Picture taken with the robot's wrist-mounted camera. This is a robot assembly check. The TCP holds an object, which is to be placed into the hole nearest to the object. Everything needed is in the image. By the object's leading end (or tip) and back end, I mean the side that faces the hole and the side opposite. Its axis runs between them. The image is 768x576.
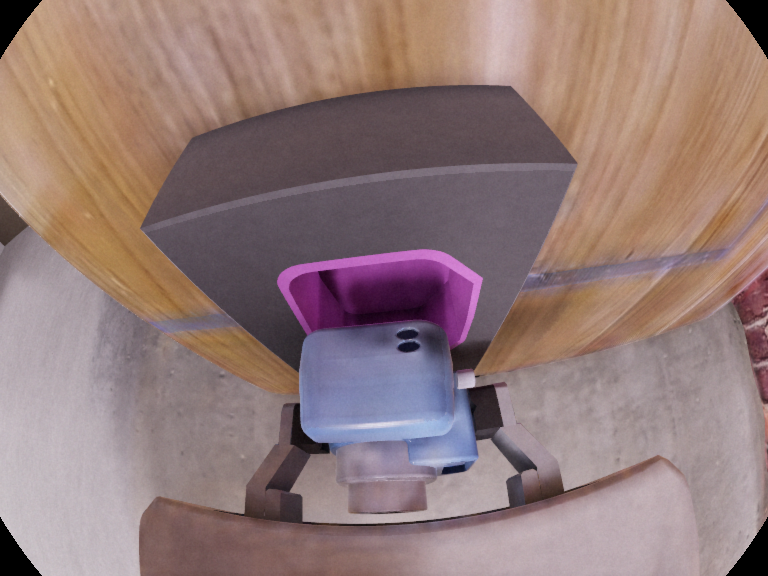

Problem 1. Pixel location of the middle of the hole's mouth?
(389, 331)

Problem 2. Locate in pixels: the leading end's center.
(393, 381)

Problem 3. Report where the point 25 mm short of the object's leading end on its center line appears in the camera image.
(396, 442)

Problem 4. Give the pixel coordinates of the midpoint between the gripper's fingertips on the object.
(394, 399)

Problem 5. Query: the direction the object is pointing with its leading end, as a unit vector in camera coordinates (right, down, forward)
[-0.04, -0.72, 0.69]

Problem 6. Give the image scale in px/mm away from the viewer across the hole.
1.1

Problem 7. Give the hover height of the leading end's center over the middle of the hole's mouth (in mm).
15.1

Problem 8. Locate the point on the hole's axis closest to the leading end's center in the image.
(393, 371)

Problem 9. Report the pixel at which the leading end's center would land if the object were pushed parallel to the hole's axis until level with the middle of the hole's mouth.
(390, 346)

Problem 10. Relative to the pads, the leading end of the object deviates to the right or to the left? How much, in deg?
0.3° right

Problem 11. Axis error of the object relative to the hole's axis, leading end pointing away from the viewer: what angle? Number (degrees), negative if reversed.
+12.4

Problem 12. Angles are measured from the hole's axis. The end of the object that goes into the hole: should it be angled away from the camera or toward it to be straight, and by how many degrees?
Toward the camera, 12.4°

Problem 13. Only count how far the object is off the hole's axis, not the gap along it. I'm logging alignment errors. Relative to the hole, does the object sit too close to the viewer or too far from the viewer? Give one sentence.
It sits too far from the viewer.

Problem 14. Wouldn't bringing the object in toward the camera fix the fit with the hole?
Yes
